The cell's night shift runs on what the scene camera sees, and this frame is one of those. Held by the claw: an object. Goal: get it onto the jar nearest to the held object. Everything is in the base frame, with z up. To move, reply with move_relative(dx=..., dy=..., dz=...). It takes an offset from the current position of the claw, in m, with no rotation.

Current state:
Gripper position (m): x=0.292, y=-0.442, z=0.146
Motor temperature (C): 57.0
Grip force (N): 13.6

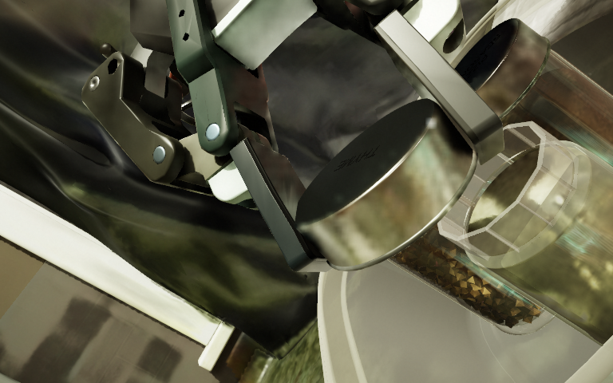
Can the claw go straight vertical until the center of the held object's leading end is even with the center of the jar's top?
move_relative(dx=0.000, dy=0.000, dz=-0.021)
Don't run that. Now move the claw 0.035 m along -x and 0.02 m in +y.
move_relative(dx=-0.035, dy=0.020, dz=0.000)
